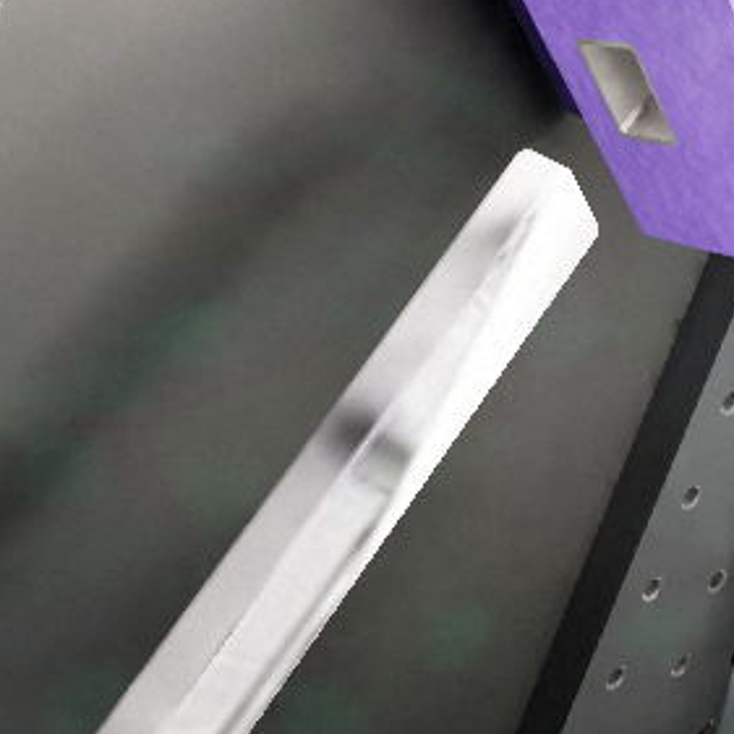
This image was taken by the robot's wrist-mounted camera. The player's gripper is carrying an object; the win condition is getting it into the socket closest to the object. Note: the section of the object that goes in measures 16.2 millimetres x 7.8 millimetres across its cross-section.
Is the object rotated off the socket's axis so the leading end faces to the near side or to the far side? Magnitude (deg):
12.4 deg to the near side
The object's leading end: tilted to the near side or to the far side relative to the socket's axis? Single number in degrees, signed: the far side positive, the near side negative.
-12.4
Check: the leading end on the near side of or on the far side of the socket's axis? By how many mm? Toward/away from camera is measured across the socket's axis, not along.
0.1 mm to the far side
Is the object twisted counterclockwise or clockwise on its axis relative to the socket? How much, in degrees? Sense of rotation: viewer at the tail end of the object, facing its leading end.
11.2 deg clockwise
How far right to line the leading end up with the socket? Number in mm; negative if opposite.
-0.5
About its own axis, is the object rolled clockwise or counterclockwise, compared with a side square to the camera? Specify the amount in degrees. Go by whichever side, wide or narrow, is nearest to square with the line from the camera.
32.4 deg counterclockwise
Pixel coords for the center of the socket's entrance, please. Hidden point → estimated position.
x=627, y=93
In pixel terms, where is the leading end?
x=565, y=183
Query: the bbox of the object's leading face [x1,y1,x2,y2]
[522, 142, 606, 222]
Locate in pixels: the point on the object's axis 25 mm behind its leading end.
x=452, y=341
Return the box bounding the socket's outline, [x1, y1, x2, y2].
[578, 43, 674, 142]
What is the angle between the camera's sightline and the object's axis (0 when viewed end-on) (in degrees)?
75.9
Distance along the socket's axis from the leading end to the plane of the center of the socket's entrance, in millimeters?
16.4 mm
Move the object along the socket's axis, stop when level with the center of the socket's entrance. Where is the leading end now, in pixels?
x=629, y=95
